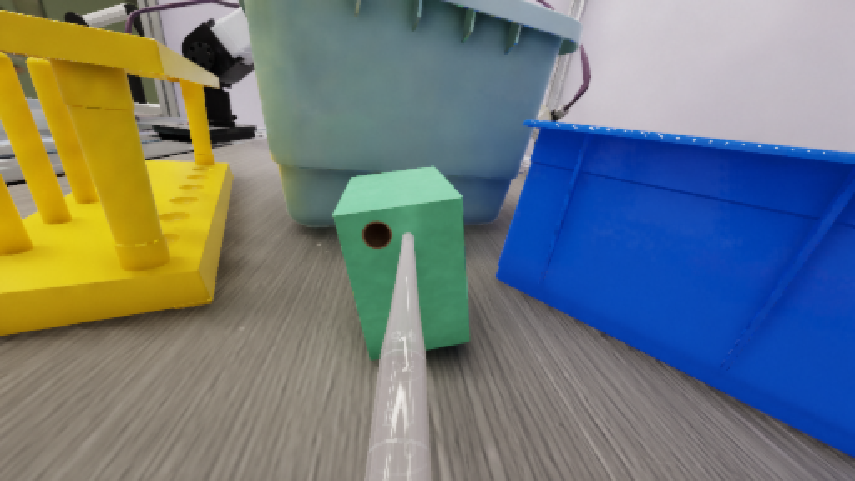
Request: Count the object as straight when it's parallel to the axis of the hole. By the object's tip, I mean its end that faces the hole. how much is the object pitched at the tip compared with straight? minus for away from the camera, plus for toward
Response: +3°

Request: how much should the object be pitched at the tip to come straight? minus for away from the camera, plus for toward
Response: -3°

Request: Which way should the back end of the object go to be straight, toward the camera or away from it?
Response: Toward the camera, by 3°.

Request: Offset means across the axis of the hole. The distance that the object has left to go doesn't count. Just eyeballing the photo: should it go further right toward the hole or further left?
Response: It should go further left.

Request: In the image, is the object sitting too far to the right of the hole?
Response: Yes

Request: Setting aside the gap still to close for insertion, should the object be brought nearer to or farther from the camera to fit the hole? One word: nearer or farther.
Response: nearer

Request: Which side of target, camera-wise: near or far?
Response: Far.

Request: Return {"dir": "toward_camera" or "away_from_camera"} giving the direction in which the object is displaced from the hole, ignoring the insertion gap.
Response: {"dir": "away_from_camera"}

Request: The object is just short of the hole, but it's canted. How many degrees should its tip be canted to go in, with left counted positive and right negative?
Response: +6°
